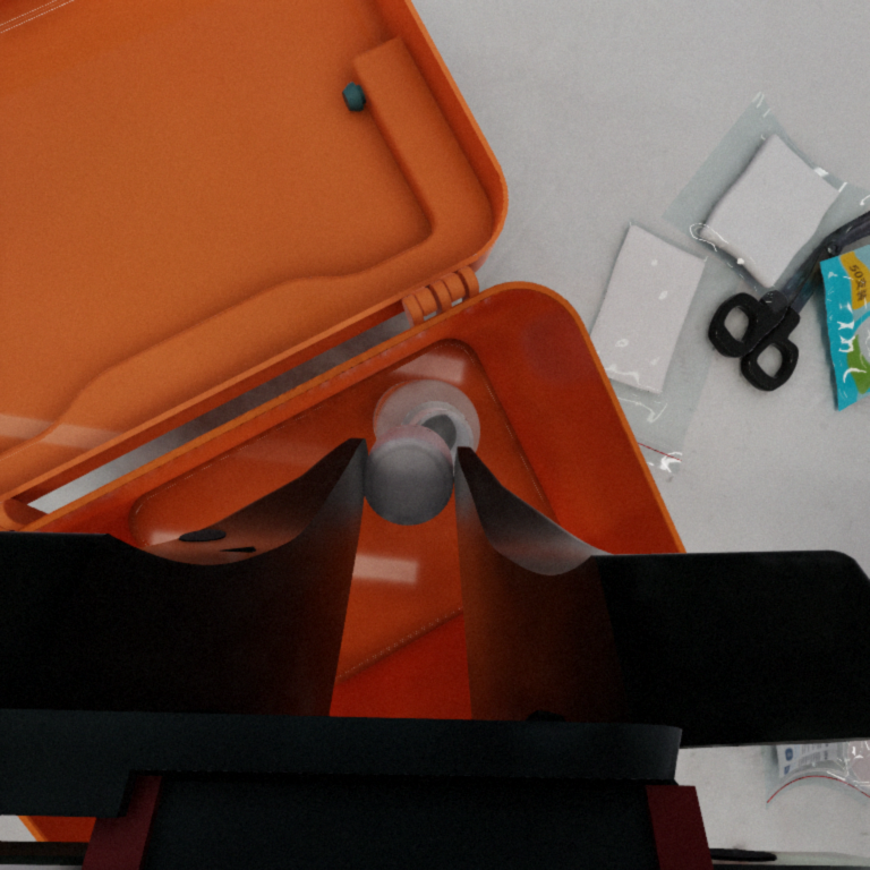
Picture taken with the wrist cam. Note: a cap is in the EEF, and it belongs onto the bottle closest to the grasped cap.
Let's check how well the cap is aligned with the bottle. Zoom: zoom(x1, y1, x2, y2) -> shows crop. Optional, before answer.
zoom(260, 350, 520, 610)
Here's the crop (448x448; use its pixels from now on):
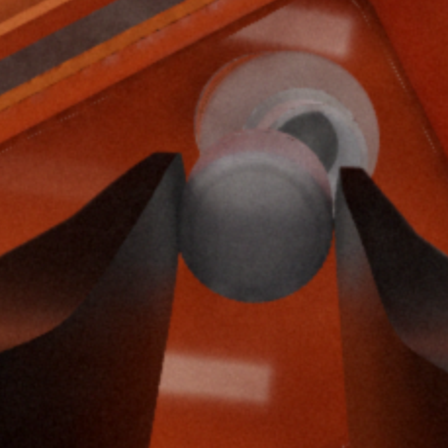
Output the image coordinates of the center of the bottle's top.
(314, 159)
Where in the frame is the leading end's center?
(258, 199)
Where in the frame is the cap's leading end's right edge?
(331, 200)
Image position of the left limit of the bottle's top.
(258, 160)
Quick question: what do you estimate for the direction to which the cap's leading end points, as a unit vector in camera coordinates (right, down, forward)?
[-0.01, -0.19, 0.98]
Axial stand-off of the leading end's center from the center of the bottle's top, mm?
Unclear when looking along the axis: roughly 0 to 16 mm. A look from the side would help.
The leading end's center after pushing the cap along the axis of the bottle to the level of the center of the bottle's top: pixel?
(254, 191)
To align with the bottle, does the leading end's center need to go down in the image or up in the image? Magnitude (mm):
6 mm up
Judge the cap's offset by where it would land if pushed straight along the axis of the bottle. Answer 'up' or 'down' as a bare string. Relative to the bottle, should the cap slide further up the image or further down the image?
up
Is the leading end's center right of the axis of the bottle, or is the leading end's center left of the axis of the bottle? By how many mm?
13 mm left
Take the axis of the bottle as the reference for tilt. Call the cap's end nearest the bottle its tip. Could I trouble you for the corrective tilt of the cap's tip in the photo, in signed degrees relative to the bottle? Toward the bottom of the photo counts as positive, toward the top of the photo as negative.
+5°
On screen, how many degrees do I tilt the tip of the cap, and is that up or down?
5°, down
